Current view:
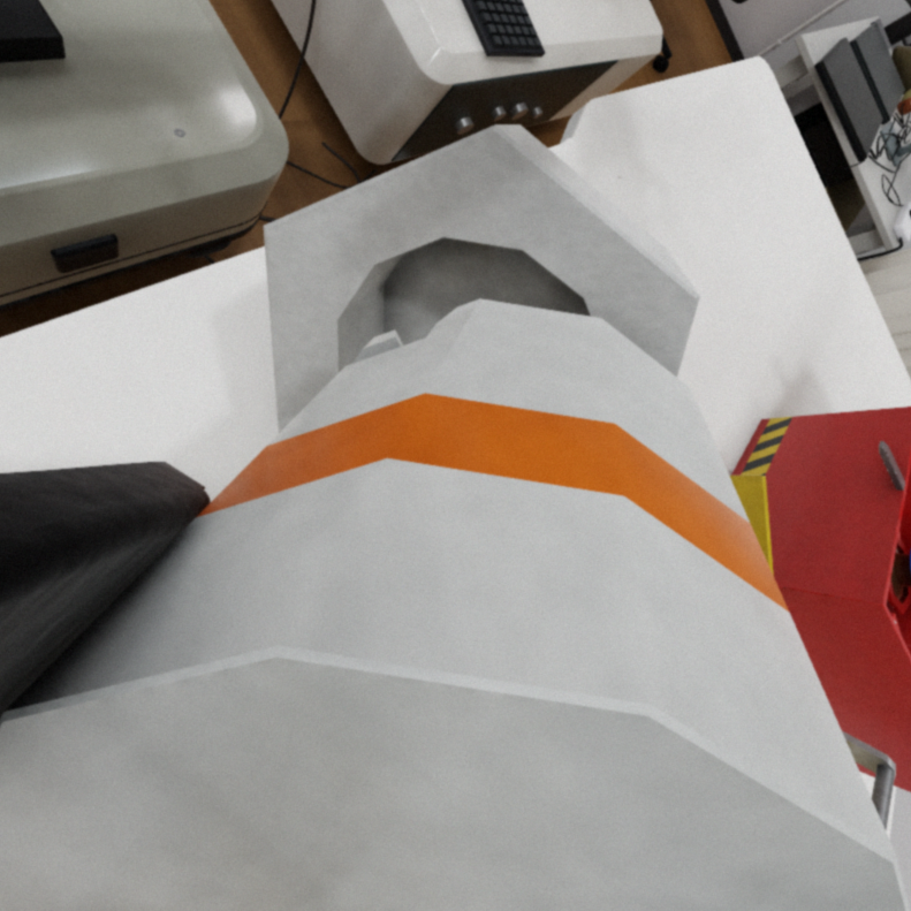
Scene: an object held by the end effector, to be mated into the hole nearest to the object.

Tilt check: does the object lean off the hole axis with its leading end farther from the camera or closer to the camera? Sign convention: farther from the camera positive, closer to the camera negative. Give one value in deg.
+1

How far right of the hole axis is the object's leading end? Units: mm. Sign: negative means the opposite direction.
+14.4

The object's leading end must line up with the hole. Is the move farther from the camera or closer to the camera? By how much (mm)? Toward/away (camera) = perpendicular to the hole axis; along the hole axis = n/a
5.9 mm farther

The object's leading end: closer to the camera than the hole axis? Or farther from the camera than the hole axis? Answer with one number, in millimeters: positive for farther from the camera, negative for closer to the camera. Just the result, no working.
-5.9

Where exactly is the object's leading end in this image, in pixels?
[513, 488]

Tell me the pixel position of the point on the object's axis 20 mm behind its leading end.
[492, 601]

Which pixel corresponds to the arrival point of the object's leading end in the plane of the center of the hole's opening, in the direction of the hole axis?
[534, 370]
